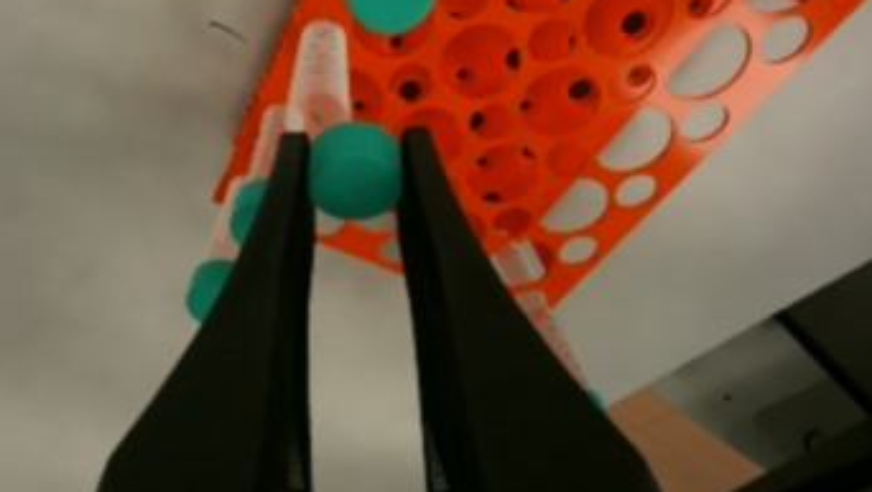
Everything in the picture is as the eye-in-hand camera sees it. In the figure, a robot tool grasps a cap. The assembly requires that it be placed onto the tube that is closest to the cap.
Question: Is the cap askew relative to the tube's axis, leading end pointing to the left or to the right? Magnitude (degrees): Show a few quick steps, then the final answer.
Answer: Leading end at (353, 157)
10 mm back along its center line: (355, 188)
If it were straight, that would be at (355, 182)
The difference has a component of 0.3 px to the left
At about 4.74 px/mm, that's 0.3 / 4.74 = 0.1 mm
Its back end leans asin(0.1 / 10) = 1° that way, so its leading end points to the right
=> 1 deg right
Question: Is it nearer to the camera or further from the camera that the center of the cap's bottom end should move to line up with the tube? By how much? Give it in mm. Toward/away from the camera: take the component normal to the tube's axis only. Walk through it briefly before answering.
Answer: Leading end at (353, 157), tube at (317, 121)
Gap along the axis ≈ 14.3 mm
Pushed straight on, it lands at (351, 127)
Its miss has a component of 6.6 px further from the camera
Scale that way ≈ 3.51 px/mm
Offset = 6.6 / 3.51 = 1.9 mm
=> 1.9 mm nearer
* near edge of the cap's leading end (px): (355, 120)
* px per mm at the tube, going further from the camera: 3.5
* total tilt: 10 deg
